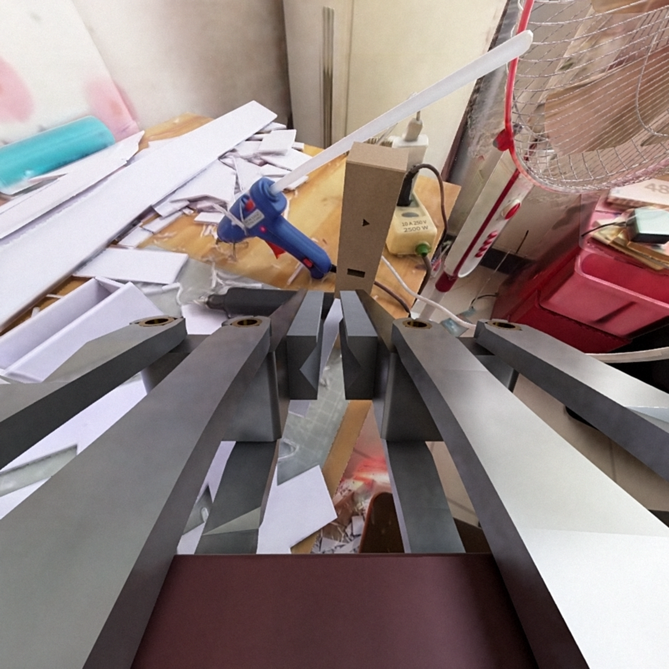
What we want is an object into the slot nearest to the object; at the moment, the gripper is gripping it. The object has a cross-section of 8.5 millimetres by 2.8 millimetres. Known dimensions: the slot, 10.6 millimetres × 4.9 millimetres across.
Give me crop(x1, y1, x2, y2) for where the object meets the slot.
crop(290, 250, 420, 380)
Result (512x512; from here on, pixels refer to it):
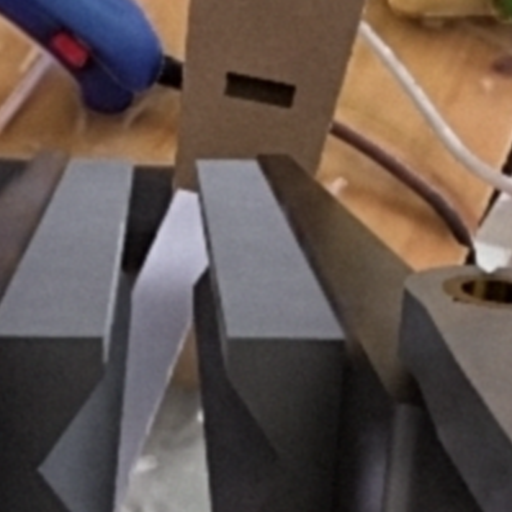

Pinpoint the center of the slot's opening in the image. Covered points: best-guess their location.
[259, 90]

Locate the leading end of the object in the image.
[205, 202]

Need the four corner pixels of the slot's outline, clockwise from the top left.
[226, 71], [296, 85], [291, 109], [223, 95]

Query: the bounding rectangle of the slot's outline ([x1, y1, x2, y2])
[223, 71, 296, 109]

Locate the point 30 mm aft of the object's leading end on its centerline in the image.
[136, 368]

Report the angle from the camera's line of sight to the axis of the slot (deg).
44 degrees

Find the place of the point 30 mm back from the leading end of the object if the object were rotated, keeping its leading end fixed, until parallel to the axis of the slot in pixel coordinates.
[157, 383]

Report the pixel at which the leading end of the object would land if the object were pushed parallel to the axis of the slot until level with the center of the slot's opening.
[232, 100]

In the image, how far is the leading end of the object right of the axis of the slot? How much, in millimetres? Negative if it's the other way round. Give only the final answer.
-4

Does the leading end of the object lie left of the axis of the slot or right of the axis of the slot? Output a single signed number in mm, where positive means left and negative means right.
4

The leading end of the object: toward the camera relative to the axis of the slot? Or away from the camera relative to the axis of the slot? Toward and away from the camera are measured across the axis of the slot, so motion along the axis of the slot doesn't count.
Away

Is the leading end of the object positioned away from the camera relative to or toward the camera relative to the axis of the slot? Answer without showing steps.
Away

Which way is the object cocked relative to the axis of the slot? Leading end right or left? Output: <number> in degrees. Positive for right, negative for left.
6

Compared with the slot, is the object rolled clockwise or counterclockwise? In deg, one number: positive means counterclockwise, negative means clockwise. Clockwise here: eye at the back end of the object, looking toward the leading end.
2

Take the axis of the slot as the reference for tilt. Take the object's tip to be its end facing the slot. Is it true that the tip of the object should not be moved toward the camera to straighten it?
No

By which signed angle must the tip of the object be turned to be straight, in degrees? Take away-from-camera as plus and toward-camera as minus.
-4°
